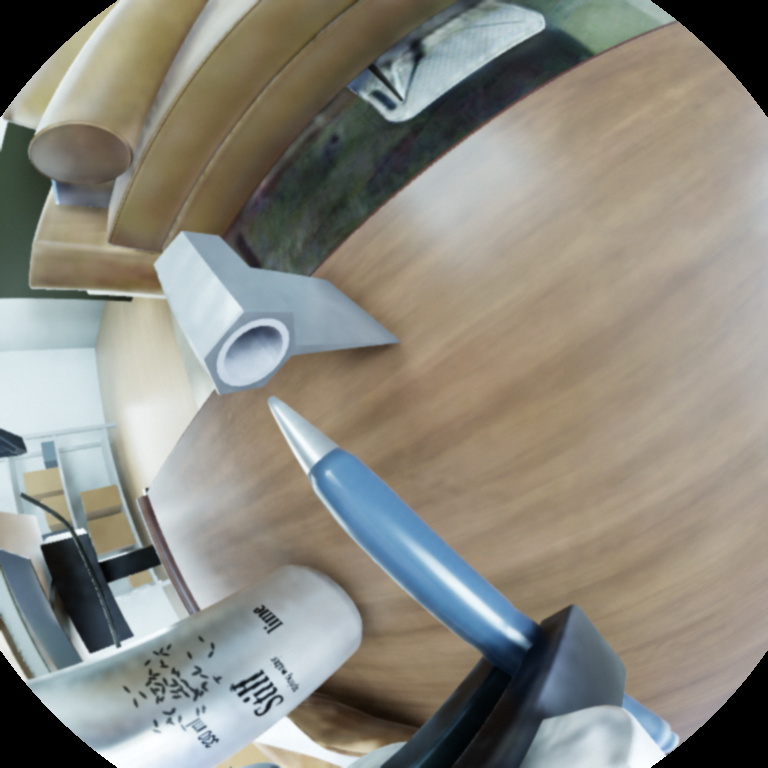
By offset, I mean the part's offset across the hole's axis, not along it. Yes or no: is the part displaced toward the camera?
No

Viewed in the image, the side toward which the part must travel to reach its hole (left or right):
Right

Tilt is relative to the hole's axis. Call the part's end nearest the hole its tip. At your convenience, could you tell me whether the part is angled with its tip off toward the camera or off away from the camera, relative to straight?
Toward
